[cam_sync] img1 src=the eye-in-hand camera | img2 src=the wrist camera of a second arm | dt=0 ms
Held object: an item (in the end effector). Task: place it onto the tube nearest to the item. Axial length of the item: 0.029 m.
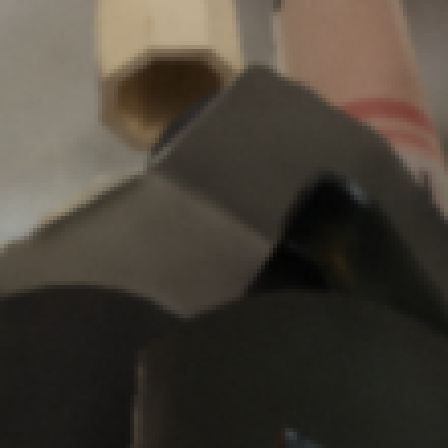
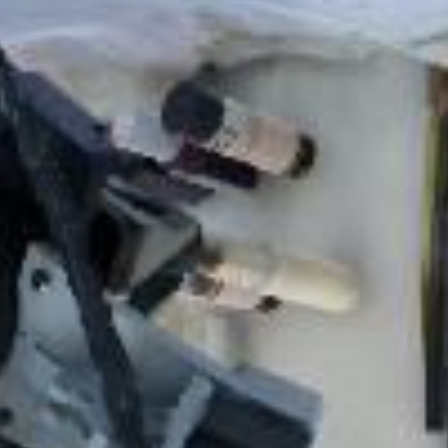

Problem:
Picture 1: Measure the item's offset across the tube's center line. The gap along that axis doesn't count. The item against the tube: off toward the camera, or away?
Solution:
away
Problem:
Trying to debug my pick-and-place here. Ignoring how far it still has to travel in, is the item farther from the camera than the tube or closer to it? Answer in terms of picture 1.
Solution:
Farther
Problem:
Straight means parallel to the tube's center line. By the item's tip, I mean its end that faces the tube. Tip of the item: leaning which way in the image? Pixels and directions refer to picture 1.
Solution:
Left
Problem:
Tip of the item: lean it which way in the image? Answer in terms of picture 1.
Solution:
Right
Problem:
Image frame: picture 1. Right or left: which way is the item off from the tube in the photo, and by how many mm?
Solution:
Right, 5.6 mm
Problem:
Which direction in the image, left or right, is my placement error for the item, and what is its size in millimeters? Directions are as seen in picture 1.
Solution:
Right, 5.6 mm
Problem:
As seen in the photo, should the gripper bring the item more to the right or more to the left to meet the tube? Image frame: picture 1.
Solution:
It should bring it more to the left.
